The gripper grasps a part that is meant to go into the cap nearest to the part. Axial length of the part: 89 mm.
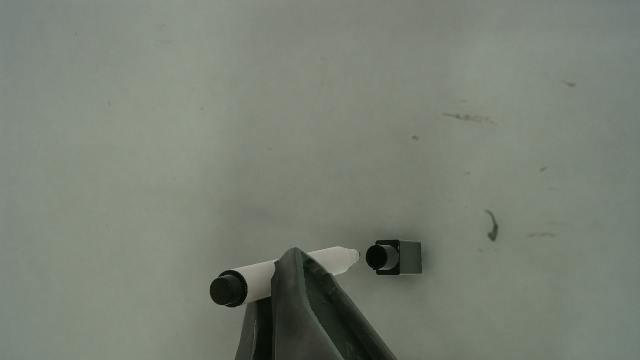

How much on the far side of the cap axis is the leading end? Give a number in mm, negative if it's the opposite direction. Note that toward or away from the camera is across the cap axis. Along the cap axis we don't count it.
3
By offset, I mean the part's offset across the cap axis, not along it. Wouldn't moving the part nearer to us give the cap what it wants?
Yes
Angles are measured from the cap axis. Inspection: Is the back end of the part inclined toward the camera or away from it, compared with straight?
The back end is inclined 5° toward the camera.
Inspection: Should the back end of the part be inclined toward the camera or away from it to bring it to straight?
The back end should be inclined 5° away from the camera.
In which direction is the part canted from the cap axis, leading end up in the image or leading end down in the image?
up
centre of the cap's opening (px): (376, 257)
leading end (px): (358, 254)
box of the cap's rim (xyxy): [367, 247, 385, 266]
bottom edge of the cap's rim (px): (376, 267)
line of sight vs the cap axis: 25°
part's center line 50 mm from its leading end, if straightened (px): (282, 251)
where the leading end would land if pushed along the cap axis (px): (369, 254)
